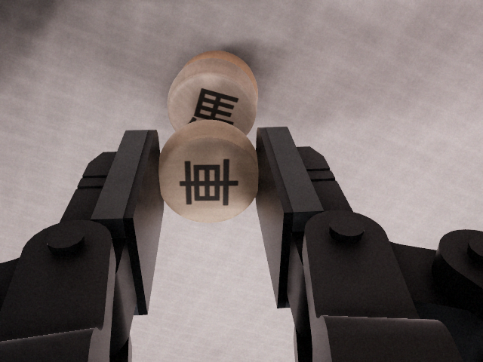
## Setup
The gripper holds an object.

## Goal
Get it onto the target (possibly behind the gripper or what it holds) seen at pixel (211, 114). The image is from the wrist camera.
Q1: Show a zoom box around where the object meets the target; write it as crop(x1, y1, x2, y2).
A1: crop(110, 20, 320, 230)
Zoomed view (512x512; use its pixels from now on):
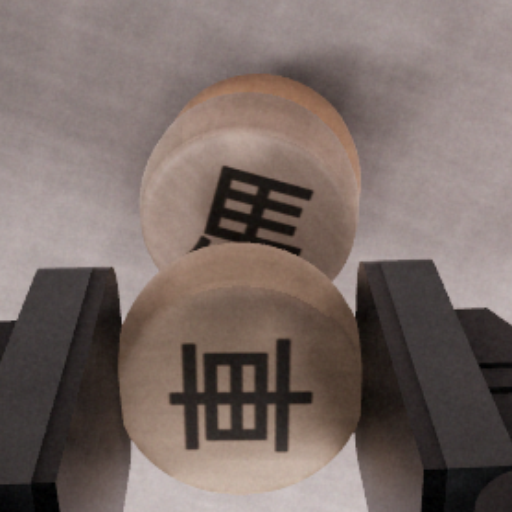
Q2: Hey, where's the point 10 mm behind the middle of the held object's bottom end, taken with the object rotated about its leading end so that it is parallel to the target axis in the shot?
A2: (235, 407)
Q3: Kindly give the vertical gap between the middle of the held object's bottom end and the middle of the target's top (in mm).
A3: 14.3 mm
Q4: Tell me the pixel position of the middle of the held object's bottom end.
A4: (241, 346)
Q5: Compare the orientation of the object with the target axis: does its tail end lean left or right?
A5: Right
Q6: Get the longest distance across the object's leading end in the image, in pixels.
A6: 233 px
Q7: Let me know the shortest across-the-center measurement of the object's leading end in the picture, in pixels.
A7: 204 px
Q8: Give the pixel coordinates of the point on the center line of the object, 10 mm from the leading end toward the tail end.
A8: (241, 395)
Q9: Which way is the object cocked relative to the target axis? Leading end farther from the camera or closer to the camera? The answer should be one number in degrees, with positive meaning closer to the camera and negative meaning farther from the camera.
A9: -9
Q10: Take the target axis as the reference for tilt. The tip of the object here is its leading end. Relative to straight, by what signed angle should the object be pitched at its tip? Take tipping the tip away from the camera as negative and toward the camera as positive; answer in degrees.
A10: +9°
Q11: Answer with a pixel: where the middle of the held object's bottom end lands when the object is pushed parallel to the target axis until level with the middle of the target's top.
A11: (248, 272)
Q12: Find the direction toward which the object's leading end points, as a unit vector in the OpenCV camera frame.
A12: [-0.07, -0.51, 0.86]
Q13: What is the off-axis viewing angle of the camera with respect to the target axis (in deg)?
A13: 31°
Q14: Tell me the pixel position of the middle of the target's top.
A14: (247, 230)
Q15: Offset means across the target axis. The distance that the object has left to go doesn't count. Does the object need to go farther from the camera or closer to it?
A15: Closer to the camera, by 5.6 mm.
